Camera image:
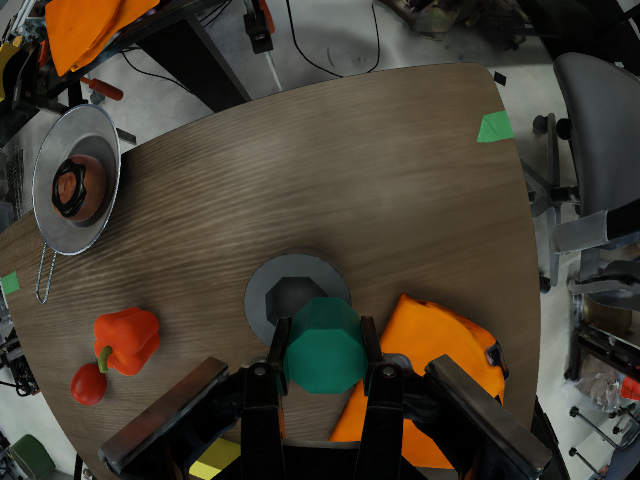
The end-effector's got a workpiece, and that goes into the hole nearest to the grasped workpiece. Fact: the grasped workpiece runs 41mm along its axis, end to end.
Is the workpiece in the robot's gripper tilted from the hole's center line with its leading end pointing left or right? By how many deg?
right, 1°
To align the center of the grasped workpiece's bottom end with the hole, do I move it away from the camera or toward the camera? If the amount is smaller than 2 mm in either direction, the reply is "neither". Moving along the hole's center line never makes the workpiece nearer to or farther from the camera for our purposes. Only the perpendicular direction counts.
toward
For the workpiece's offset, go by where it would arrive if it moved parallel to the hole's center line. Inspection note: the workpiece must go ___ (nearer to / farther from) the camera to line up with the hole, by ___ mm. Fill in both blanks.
Nearer to, 7 mm
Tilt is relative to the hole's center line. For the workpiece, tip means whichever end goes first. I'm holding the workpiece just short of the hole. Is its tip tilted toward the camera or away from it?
Toward the camera.
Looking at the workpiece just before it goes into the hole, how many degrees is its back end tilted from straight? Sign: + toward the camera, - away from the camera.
-5°
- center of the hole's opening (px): (296, 307)
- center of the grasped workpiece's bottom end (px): (327, 326)
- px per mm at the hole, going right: 1.7
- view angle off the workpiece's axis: 26°
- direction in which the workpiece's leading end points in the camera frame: [0.04, -0.16, 0.99]
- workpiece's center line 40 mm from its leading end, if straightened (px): (327, 358)
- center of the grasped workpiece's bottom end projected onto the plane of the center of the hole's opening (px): (327, 323)
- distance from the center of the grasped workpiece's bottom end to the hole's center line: 21 mm
